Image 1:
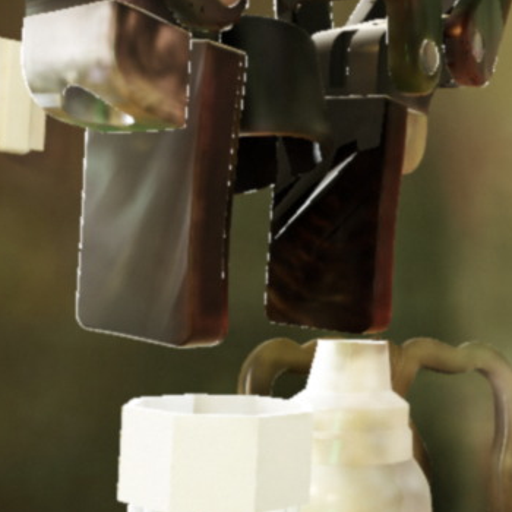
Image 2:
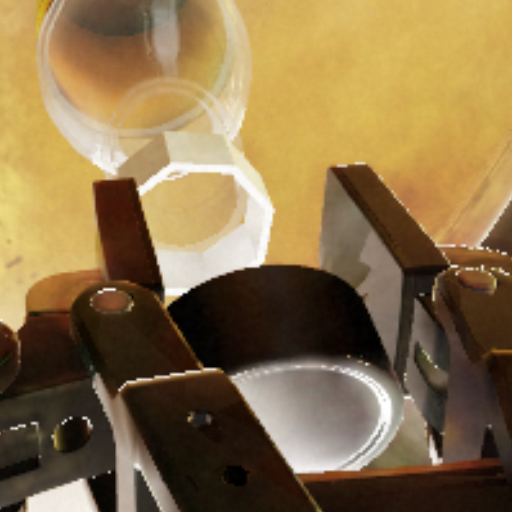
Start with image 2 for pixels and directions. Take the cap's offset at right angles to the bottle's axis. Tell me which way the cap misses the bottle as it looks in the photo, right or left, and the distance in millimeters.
Right, 4.7 millimeters
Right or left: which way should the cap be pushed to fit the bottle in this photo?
It should be pushed to the left.
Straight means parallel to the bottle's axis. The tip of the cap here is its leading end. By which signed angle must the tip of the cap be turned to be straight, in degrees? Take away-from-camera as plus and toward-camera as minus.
+15°
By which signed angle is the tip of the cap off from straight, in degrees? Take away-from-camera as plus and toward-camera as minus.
-15°
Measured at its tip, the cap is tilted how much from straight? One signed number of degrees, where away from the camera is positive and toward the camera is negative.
-15°
